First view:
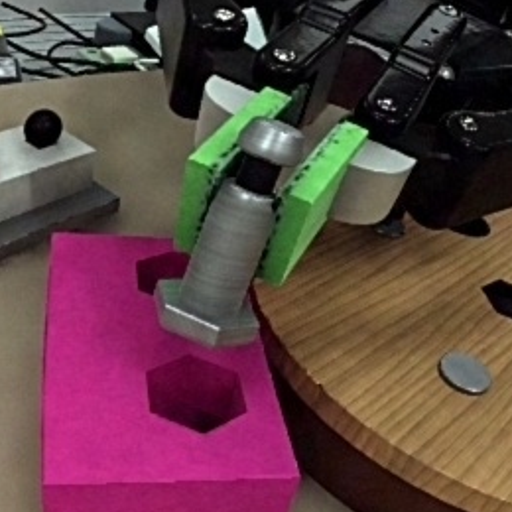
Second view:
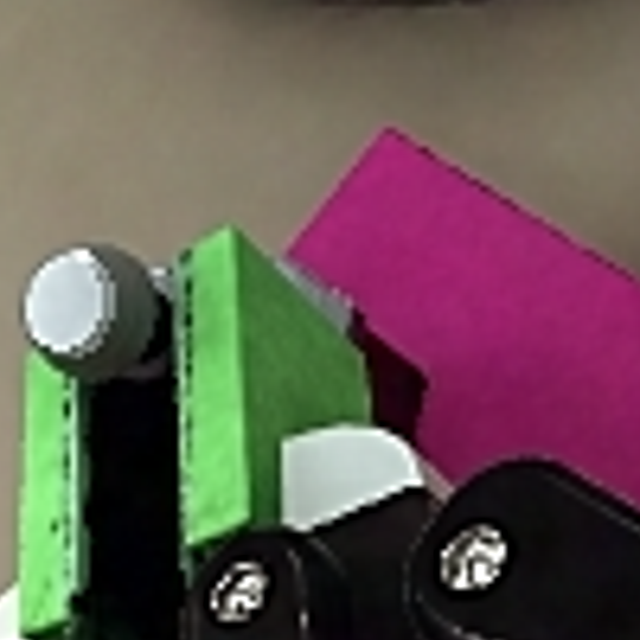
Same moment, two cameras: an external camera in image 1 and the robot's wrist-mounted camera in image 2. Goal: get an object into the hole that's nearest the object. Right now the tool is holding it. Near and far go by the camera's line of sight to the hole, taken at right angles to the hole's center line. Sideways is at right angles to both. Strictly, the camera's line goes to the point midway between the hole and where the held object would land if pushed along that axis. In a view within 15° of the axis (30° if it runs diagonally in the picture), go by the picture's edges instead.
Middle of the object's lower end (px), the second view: [286, 363]
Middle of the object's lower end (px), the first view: [200, 323]
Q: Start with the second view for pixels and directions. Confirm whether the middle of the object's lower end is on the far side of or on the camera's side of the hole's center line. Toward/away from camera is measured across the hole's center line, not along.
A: Camera's side
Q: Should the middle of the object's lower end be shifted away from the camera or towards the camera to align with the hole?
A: Away
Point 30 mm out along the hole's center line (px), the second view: [199, 312]
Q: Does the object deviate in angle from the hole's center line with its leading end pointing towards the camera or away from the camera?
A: Away
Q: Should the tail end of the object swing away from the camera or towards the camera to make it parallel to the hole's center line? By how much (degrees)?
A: 12° away
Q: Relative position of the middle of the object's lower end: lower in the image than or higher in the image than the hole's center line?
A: Higher
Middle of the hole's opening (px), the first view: [195, 391]
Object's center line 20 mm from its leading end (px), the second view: [187, 337]
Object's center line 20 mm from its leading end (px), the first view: [236, 228]
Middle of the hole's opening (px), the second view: [340, 418]
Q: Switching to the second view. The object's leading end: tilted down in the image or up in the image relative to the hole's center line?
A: Up
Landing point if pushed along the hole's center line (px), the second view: [358, 418]
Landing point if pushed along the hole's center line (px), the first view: [188, 385]
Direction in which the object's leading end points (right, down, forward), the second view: [0.46, 0.27, 0.85]
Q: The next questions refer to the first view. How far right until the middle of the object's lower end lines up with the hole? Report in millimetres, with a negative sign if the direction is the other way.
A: 1.7
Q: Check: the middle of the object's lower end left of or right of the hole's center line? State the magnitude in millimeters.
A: 1.7 mm left
